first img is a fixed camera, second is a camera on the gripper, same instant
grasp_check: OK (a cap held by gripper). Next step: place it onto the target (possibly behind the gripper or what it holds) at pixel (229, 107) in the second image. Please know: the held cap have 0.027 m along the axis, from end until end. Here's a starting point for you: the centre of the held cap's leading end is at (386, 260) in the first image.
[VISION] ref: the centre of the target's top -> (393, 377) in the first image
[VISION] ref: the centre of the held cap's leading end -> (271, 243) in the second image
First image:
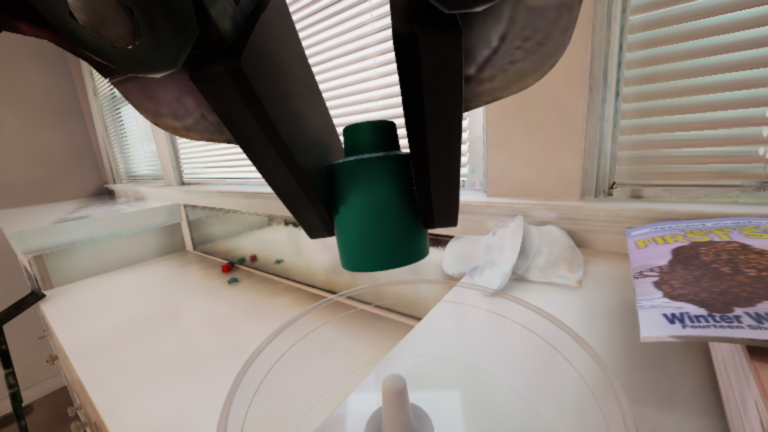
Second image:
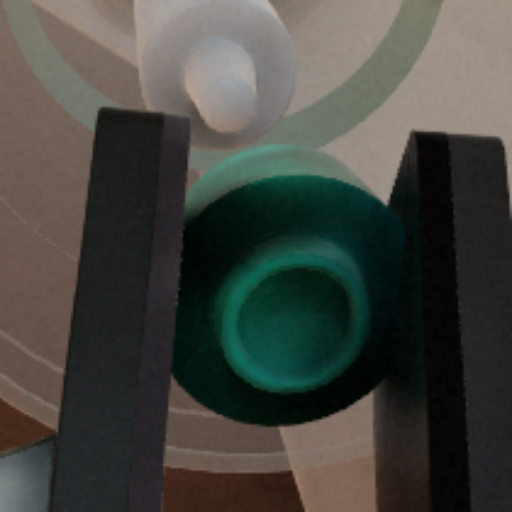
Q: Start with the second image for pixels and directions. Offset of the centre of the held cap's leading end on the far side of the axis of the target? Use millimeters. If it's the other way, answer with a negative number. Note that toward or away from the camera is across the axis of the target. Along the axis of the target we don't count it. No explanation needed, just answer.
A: 4
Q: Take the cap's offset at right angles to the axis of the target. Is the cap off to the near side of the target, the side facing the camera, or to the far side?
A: far
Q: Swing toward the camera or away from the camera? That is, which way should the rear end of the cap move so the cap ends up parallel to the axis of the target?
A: Away
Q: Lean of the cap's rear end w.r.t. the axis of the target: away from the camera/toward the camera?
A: Toward
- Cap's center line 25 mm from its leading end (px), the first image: (370, 136)
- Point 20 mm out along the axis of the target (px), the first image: (386, 303)
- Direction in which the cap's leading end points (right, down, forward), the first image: [0.12, 0.99, 0.11]
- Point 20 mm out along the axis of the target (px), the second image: (246, 160)
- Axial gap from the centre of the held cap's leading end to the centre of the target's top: 32 mm
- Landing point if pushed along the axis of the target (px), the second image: (240, 143)
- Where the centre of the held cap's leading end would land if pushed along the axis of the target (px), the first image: (398, 389)
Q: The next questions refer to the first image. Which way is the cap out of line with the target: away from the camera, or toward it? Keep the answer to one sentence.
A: It is out of line toward the camera.
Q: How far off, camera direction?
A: 4 mm too close to the camera.
